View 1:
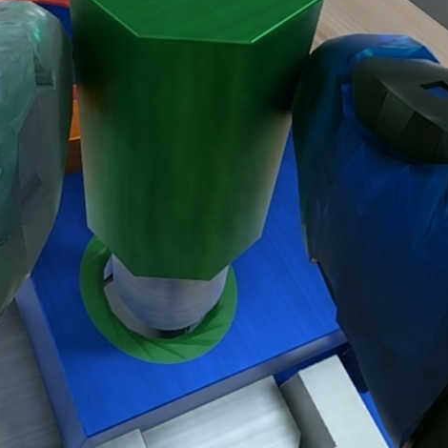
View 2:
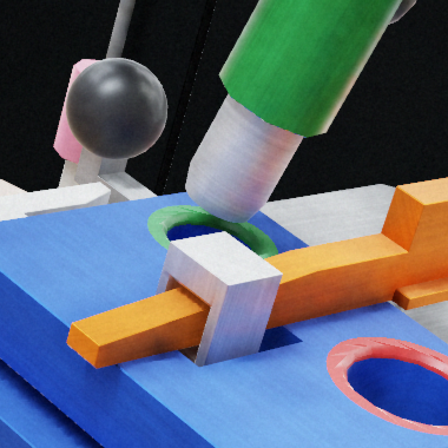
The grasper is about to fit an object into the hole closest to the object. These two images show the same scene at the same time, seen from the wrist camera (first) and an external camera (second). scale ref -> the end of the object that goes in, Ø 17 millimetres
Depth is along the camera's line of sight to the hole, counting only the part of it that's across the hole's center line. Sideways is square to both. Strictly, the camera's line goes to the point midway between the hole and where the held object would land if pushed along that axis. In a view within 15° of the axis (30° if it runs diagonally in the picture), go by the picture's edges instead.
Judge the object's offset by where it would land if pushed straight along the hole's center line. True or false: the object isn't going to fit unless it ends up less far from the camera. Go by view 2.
True

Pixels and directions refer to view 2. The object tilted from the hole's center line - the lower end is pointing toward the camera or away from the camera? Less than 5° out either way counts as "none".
none

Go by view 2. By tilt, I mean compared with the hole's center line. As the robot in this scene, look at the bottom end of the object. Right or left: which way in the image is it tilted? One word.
left

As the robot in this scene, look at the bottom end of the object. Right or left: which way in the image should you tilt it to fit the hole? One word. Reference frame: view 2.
right

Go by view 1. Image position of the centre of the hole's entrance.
(160, 280)

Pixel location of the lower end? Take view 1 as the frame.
(167, 286)

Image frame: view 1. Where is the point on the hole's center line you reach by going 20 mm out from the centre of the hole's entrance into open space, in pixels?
(194, 222)

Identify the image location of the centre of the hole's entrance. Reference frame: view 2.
(213, 238)

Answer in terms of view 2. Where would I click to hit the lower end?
(216, 203)

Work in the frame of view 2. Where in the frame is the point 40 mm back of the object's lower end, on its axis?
(312, 33)

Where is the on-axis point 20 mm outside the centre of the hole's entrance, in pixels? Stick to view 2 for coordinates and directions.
(239, 149)

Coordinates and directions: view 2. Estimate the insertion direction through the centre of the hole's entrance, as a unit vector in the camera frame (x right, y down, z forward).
[-0.28, 0.86, 0.43]

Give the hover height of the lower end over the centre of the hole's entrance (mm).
6 mm

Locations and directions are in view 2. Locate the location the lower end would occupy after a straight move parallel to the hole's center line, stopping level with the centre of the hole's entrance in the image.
(209, 229)

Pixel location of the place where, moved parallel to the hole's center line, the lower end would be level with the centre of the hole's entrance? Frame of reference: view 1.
(158, 301)
